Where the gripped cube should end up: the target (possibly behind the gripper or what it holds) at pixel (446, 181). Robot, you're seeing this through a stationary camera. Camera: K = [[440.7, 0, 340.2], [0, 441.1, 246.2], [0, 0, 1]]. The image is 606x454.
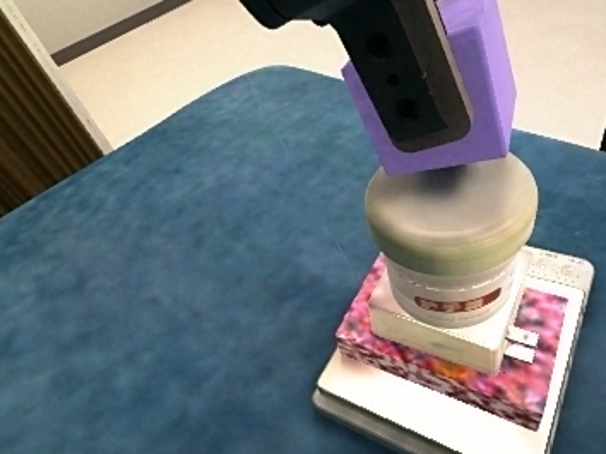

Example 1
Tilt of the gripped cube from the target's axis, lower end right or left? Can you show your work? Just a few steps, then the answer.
Lower end at [453, 135]
10 mm back along its center line: [444, 107]
If it were straight, that would be at [452, 107]
The difference has a component of 8.0 px left
At about 3.41 px/mm, that's 8.0 / 3.41 = 2.3 mm
Its back end leans asin(2.3 / 10) = 13° that way, so its lower end points right
Final answer: Right

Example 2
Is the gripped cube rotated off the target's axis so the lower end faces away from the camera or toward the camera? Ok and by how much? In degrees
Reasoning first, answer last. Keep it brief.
Lower end at [453, 135]
10 mm back along its center line: [444, 107]
If it were straight, that would be at [452, 107]
The difference has a component of 2.2 px away from the camera
At about 1.79 px/mm, that's 2.2 / 1.79 = 1.2 mm
Its back end leans asin(1.2 / 10) = 7° that way, so its lower end points toward the camera
Final answer: Toward, 7°

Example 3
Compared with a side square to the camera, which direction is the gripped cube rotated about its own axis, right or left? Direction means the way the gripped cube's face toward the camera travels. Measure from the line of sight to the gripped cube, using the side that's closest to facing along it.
Left

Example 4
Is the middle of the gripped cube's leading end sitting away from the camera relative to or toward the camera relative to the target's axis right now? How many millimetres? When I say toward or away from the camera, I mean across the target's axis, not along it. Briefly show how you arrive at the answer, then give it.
Lower end at [453, 135], target at [446, 181]
Gap along the axis ≈ 10.5 mm
Pushed straight on, it lands at [453, 162]
Its miss has a component of 18.9 px away from the camera
Scale that way ≈ 1.94 px/mm
Offset = 18.9 / 1.94 = 9.7 mm
Final answer: Away, 9.7 mm

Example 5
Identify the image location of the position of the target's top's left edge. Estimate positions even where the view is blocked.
[371, 185]

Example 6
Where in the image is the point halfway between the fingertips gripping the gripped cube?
[443, 83]

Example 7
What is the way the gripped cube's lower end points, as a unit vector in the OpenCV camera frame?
[0.40, 0.73, 0.56]

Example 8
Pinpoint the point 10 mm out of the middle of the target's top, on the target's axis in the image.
[446, 156]
